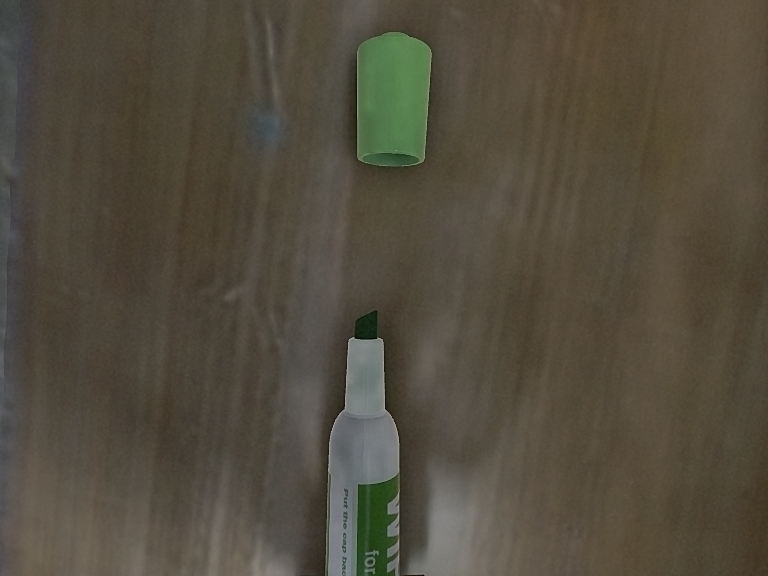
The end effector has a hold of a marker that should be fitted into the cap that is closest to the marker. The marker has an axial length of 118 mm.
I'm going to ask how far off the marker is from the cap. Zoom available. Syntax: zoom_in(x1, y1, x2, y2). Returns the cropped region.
zoom_in(200, 20, 670, 490)
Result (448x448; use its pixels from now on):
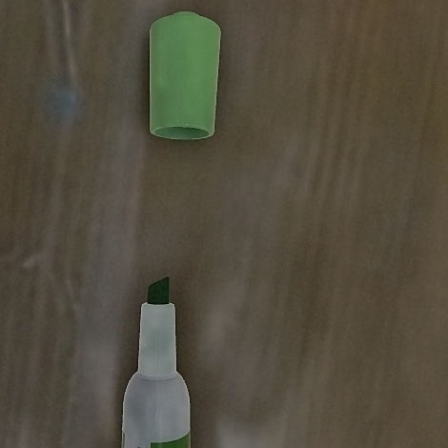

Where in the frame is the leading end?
x=162, y=276

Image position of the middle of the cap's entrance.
x=181, y=133

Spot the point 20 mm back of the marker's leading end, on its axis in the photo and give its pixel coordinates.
x=161, y=359

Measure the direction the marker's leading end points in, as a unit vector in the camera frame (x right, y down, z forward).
[0.02, -1.00, -0.01]

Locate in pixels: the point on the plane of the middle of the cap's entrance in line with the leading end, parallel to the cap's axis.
x=166, y=128

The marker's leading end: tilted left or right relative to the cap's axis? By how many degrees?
Left, 1 degree

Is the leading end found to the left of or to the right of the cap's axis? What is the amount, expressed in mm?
Left, 4 mm

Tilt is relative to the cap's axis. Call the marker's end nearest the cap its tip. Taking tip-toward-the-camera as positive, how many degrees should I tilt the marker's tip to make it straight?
4 degrees

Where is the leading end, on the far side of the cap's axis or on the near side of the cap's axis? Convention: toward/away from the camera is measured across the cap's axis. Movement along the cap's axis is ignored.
Near side

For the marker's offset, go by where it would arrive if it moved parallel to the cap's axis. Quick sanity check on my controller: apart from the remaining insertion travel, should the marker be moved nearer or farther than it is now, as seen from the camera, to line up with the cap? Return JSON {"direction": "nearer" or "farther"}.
{"direction": "farther"}

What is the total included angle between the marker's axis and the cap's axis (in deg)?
4 degrees
